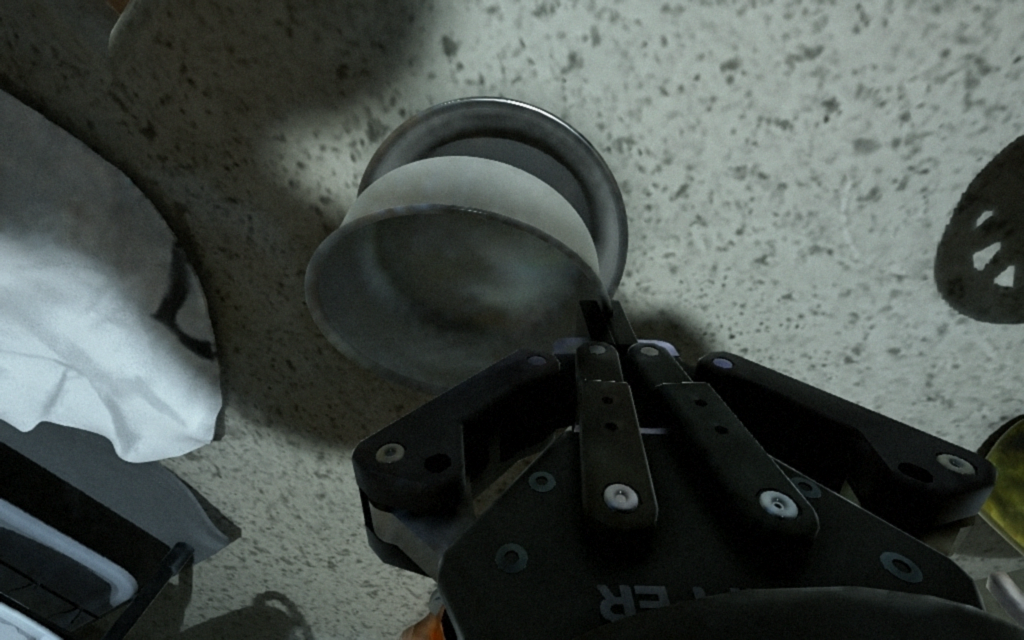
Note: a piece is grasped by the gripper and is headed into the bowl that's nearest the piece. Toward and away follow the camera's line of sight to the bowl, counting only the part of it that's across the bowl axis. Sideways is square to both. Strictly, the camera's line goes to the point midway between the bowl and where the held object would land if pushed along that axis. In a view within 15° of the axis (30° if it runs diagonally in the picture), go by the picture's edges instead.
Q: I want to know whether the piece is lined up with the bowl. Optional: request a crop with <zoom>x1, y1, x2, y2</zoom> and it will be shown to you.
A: <zoom>360, 0, 840, 480</zoom>
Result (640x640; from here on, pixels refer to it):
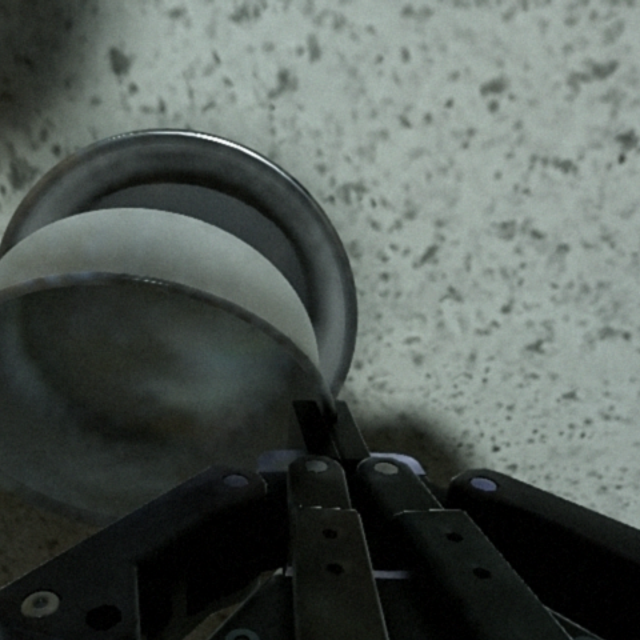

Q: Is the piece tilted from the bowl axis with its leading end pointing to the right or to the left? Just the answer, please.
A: Left

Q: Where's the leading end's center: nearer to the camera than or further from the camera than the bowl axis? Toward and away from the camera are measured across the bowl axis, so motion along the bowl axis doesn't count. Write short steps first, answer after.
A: Leading end at [152, 337], bowl at [170, 334]
Gap along the axis ≈ 23.6 mm
Pushed straight in, it lands at [163, 314]
Its miss has a component of 15.1 px nearer to the camera
Scale that way ≈ 2.6 px/mm
Offset = 15.1 / 2.6 = 5.8 mm
So: Nearer

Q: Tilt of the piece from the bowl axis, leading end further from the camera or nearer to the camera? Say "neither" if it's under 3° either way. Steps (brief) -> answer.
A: If it were straight, the piece would be seen about 23° from end-on
It's seen about 44° from end-on
Its tail end leans 44 - 23 = 21° further from the camera, so its leading end points nearer to the camera
So: Nearer
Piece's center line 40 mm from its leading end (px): [134, 434]
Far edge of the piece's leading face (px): [111, 415]
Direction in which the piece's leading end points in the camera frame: [0.07, -0.78, 0.62]
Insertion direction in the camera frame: [0.09, -0.48, 0.87]
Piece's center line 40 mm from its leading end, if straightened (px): [127, 390]
